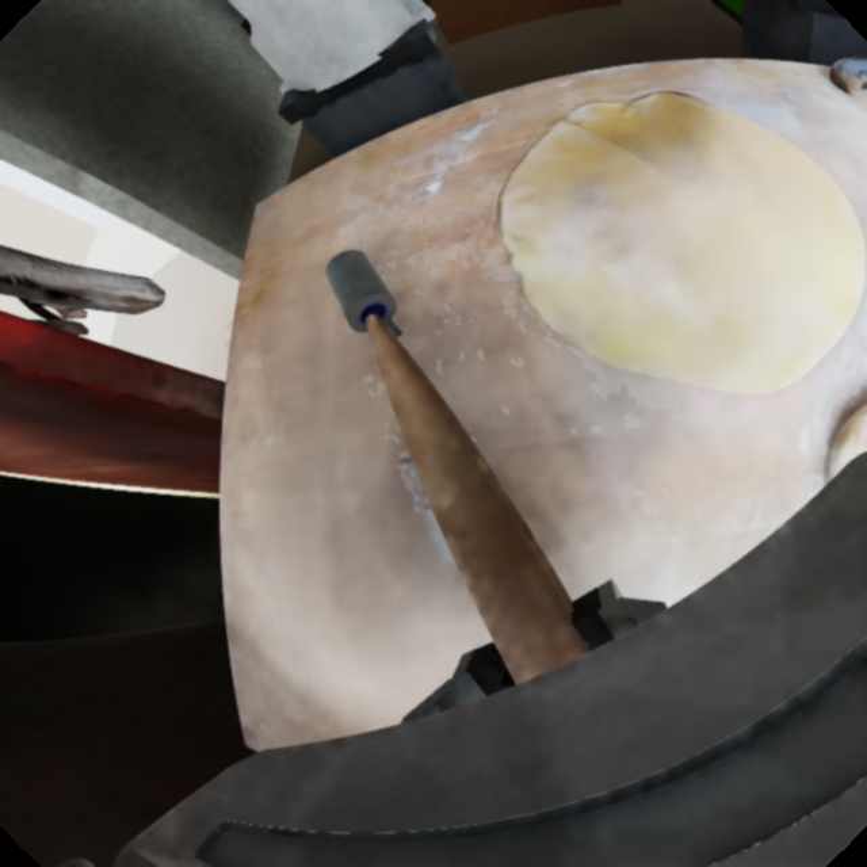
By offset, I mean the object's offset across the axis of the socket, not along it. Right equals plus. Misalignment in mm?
-1.6 mm
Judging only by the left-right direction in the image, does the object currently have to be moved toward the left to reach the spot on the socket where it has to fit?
No
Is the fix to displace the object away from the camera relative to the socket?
Yes
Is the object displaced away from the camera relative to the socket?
No
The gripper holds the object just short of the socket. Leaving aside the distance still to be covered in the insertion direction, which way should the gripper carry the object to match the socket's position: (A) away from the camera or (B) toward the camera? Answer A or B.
A
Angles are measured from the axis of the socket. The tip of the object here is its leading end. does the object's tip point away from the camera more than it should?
yes
